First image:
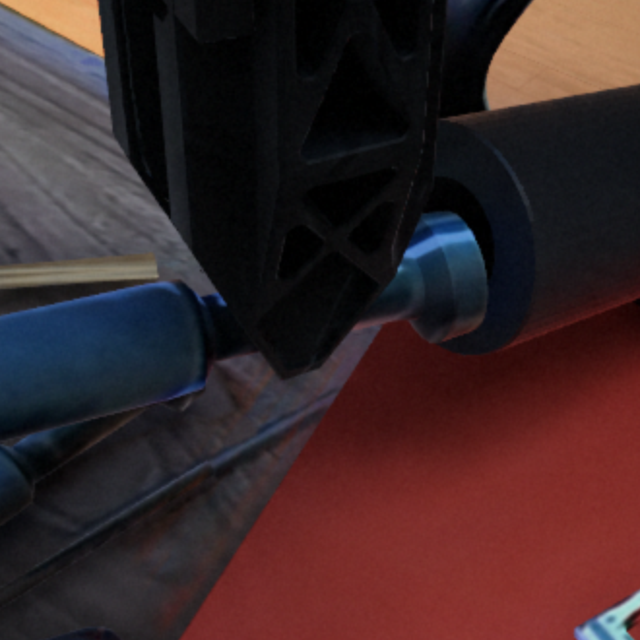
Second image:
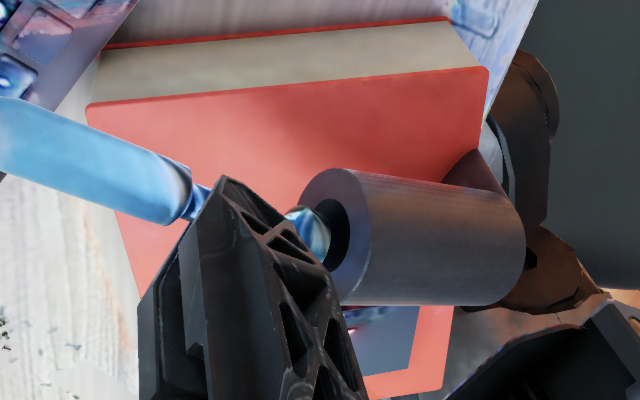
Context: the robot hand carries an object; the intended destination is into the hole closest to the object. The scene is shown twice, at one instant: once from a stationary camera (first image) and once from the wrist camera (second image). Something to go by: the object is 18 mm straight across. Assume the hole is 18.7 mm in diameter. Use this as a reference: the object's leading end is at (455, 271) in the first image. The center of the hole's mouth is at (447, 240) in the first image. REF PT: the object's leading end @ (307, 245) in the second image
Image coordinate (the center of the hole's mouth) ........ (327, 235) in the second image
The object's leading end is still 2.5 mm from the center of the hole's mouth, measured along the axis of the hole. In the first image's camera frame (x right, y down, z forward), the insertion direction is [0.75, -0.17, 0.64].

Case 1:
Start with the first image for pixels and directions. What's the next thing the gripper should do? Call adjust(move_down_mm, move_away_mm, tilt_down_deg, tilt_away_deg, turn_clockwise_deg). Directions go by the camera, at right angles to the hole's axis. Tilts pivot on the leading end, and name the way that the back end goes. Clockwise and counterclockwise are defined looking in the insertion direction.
adjust(-4.5, 2.8, 3, -14, 0)
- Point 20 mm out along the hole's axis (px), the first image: (337, 270)
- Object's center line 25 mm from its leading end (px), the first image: (288, 309)
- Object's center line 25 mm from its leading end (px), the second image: (226, 213)
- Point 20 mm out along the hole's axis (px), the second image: (257, 230)
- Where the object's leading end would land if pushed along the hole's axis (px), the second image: (316, 245)
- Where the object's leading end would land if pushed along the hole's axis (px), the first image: (468, 267)
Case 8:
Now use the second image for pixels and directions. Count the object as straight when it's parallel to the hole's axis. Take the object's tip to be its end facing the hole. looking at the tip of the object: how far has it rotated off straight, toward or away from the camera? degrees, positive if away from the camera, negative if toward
+3°
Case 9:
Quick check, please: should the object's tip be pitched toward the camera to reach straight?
Yes
